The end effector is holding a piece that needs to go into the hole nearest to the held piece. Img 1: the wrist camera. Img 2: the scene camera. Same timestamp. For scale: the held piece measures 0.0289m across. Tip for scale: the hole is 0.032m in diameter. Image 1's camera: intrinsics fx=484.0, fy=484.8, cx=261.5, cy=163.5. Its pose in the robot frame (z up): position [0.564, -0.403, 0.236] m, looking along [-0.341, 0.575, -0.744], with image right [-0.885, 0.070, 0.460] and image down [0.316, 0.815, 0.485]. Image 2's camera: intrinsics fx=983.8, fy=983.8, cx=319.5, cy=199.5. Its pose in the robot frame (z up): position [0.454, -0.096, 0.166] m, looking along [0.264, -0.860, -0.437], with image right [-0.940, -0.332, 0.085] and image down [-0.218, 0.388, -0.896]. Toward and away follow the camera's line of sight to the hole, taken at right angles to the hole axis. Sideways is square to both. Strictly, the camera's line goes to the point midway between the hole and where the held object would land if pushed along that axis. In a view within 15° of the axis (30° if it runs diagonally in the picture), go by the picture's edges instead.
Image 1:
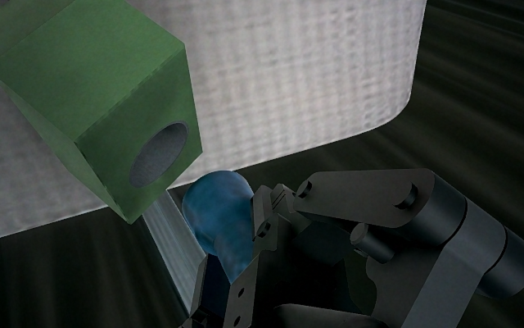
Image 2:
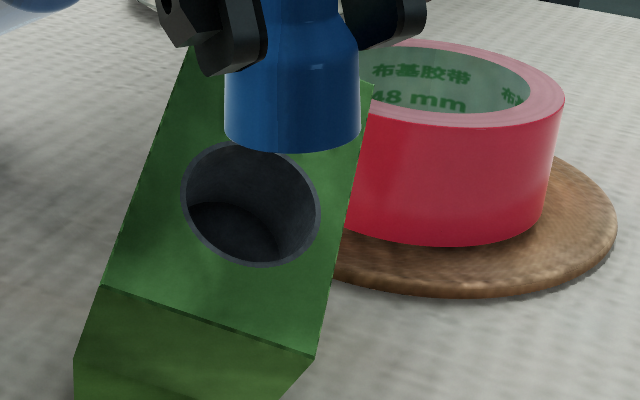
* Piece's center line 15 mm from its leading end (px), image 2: (292, 60)
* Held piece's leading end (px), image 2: (292, 128)
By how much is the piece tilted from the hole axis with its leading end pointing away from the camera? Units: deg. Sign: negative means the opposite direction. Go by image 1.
36
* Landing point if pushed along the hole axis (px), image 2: (251, 201)
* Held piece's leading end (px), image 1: (216, 200)
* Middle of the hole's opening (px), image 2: (252, 201)
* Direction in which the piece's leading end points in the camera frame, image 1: [-0.38, -0.52, 0.76]
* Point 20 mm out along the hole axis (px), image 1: (195, 182)
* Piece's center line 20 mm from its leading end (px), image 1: (233, 230)
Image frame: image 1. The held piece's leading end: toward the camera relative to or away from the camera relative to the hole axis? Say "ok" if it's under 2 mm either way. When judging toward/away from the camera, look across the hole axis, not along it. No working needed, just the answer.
ok
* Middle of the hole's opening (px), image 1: (160, 154)
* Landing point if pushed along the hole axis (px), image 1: (160, 154)
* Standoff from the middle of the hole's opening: 32 mm
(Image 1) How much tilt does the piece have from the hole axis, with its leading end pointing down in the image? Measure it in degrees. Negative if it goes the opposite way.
-14
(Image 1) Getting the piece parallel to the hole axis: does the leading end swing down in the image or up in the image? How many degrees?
Down, 14°
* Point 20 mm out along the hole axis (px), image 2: (276, 157)
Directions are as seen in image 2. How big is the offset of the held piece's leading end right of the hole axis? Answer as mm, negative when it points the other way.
0
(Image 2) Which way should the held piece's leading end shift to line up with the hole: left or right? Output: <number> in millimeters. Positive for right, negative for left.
0
